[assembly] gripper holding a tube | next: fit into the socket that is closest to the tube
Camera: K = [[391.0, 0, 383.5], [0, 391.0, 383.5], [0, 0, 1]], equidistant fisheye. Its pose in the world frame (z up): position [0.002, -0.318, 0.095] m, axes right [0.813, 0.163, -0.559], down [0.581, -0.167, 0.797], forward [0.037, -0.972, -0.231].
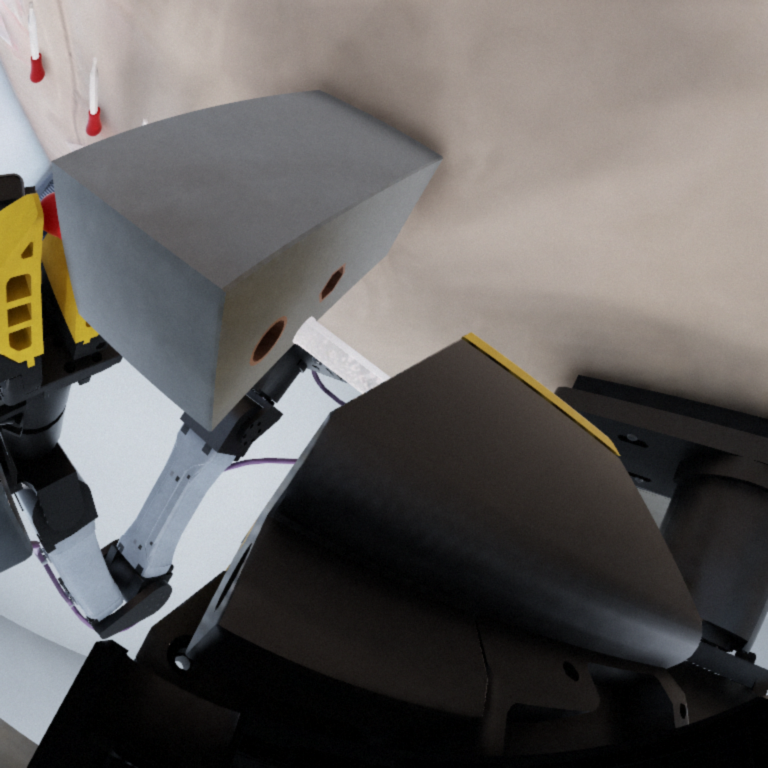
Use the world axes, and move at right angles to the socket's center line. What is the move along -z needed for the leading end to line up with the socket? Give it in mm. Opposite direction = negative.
-7.2

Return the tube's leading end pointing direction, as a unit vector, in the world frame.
[-1.00, 0.04, -0.02]

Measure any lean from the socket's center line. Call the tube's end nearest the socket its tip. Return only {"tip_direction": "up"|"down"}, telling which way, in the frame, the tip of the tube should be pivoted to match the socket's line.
{"tip_direction": "down"}

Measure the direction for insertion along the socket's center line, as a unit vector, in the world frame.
[-1.00, 0.00, 0.00]

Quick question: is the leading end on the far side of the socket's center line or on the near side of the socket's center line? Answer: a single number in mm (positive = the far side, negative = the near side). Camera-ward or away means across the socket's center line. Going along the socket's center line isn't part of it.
4.0

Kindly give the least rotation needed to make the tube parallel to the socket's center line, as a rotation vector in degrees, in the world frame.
[0, 1, 2]

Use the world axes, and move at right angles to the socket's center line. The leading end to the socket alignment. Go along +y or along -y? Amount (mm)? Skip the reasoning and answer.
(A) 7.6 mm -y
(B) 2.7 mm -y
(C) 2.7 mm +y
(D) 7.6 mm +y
C

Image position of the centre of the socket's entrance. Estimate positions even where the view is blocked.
(268,341)

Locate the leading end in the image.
(302,329)

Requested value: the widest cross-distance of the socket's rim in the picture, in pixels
51 px

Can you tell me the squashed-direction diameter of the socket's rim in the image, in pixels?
13 px

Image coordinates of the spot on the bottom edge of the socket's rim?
(254,361)

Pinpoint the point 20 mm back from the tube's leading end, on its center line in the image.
(372,382)

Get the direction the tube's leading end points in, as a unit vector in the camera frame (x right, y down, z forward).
[-0.79, -0.61, -0.07]

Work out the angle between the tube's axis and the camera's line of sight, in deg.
79°

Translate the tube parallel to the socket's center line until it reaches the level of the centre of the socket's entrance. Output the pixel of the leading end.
(289,319)

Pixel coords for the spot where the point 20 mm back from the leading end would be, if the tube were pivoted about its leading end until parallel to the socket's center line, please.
(374,380)

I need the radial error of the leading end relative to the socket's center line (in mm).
7.7 mm
